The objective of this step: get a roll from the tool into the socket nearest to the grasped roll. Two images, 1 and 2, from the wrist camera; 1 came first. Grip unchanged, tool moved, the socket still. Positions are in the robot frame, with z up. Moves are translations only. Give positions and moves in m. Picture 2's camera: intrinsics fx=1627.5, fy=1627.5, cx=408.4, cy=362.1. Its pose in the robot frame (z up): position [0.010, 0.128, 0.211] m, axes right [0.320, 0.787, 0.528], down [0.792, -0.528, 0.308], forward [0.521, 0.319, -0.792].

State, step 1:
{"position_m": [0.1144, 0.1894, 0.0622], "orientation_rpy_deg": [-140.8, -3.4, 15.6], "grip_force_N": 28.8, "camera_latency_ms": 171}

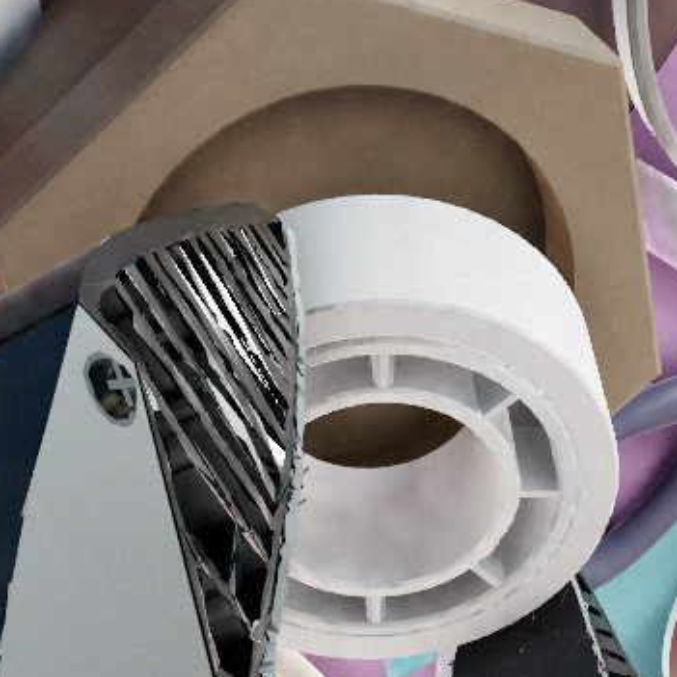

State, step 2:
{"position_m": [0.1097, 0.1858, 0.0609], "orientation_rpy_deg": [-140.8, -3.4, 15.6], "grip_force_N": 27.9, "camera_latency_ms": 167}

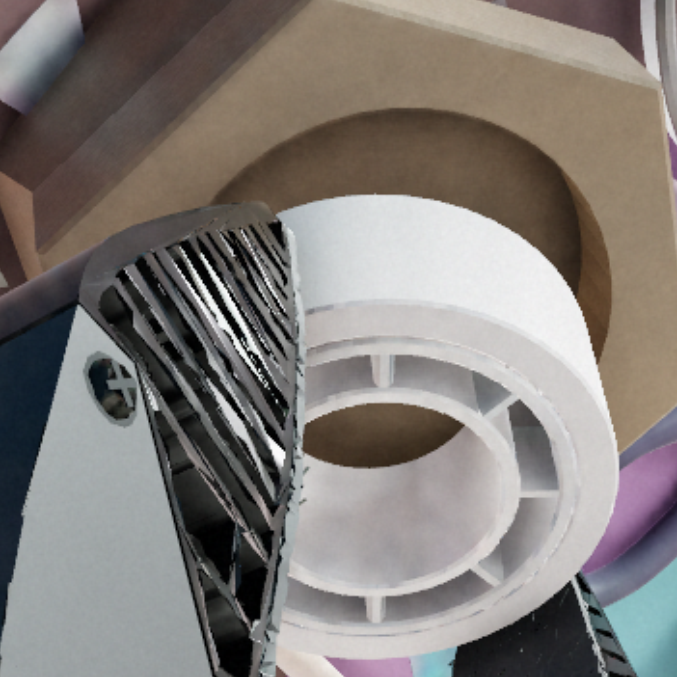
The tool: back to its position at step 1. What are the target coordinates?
[0.1144, 0.1894, 0.0622]
